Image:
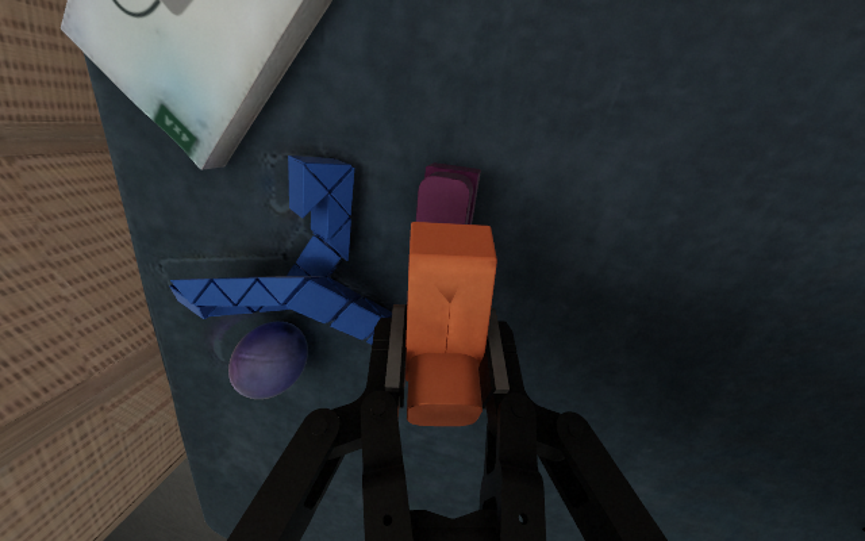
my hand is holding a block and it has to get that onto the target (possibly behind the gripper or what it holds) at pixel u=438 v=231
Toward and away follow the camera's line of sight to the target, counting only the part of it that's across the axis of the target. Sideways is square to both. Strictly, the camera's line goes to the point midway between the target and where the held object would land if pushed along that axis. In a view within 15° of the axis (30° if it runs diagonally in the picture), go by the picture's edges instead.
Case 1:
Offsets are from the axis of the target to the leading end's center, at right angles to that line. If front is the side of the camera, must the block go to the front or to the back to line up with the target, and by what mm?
To the front, 3 mm.
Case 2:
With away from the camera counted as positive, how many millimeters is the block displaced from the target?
3 mm
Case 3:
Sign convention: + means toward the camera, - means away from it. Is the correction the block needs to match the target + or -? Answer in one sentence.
The correction is +.
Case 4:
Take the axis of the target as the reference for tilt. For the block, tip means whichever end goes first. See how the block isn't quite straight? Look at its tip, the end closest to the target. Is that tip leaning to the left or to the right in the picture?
Left
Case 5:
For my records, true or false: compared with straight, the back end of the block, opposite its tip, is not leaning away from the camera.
False
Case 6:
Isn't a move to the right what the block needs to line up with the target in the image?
No
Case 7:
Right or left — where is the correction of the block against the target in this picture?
Left
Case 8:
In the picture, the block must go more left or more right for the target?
More left
